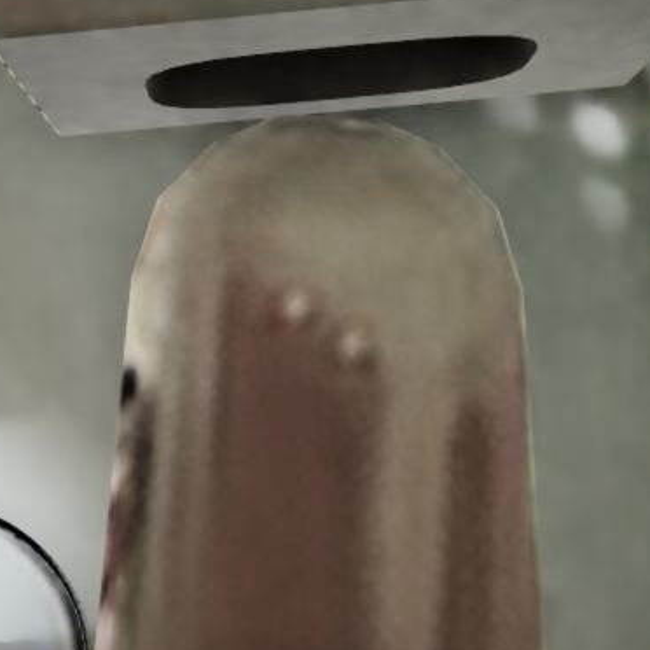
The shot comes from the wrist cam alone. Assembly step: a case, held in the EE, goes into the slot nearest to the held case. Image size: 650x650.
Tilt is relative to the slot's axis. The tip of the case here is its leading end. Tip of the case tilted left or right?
Right
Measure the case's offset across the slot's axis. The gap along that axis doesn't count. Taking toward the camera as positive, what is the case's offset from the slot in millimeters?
1 mm
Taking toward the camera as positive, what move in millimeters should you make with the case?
-1 mm
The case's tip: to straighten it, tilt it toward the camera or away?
Toward, by 9°.
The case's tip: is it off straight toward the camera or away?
Away, by 9°.
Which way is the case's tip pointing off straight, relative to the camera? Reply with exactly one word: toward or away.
away
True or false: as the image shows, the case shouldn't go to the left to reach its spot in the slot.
True
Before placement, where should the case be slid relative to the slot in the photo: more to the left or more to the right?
It should be slid more to the right.
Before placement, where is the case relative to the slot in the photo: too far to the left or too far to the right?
It's too far to the left.
